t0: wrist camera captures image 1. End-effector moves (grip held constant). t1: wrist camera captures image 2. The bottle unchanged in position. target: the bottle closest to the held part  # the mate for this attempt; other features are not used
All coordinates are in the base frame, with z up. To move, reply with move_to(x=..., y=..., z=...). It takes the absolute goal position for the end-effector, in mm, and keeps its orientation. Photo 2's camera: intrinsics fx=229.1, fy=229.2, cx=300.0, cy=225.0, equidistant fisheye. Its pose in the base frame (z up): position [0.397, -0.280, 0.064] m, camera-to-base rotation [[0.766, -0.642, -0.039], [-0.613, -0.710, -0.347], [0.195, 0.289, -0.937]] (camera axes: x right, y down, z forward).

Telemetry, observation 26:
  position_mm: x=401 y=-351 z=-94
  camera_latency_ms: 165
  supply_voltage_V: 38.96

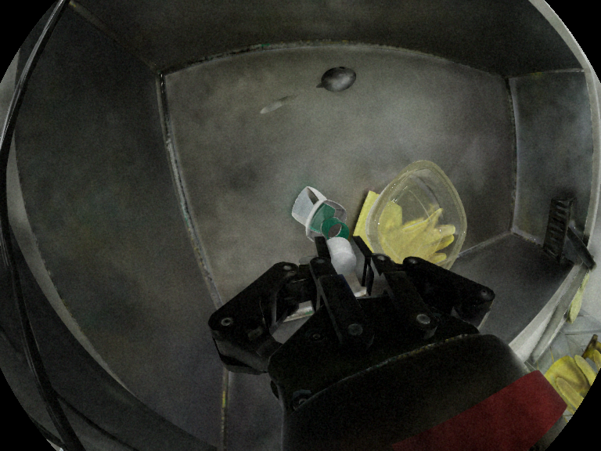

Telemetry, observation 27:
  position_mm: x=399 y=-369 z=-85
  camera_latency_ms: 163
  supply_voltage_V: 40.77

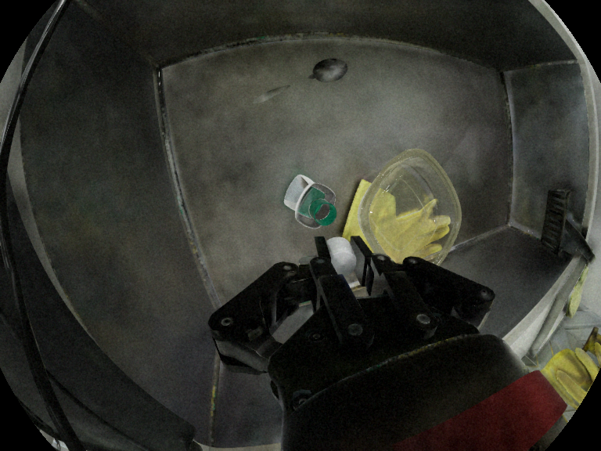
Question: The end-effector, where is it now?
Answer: x=399 y=-369 z=-85
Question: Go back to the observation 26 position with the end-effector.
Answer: move_to(x=401, y=-351, z=-94)
